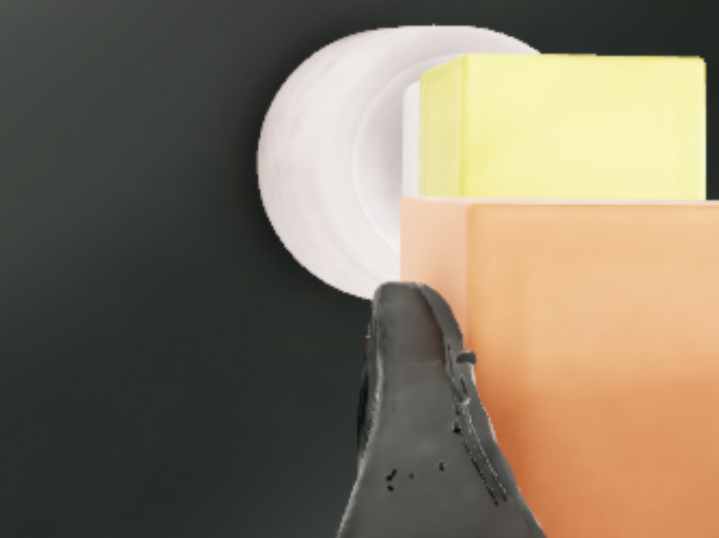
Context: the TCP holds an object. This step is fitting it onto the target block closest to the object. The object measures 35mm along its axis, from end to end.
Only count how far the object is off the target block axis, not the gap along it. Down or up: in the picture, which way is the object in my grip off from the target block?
down

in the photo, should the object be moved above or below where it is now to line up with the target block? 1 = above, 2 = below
1

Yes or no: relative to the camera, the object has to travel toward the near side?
No
